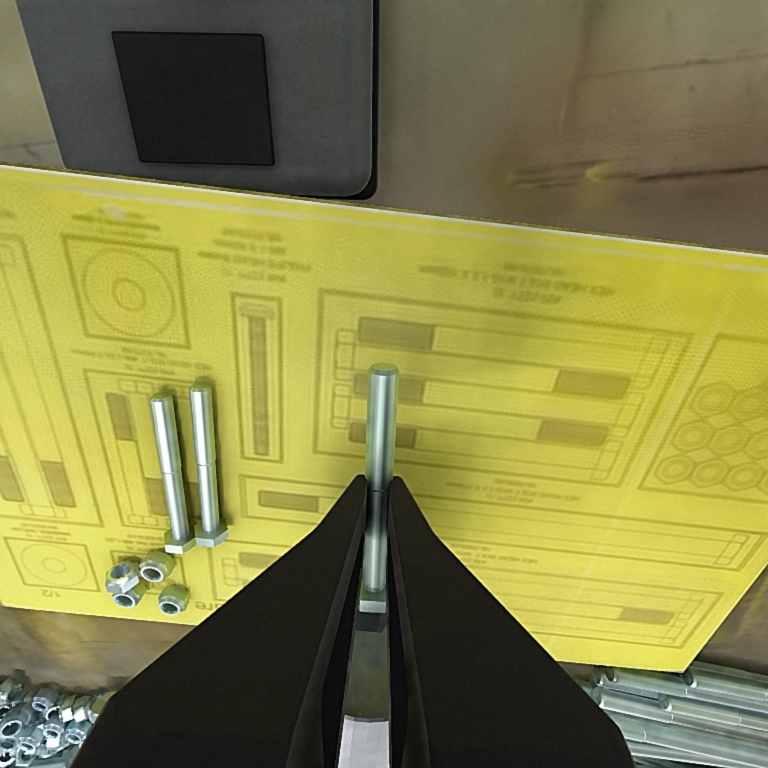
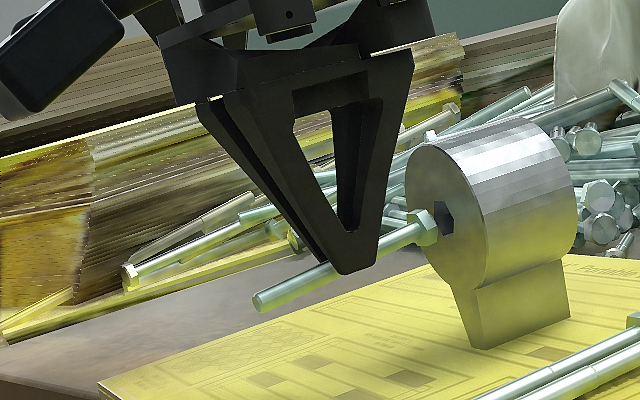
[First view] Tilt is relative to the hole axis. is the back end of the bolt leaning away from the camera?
yes

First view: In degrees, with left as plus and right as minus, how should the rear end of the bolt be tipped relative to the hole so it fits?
-3°

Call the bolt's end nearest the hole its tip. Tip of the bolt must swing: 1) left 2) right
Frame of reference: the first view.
1
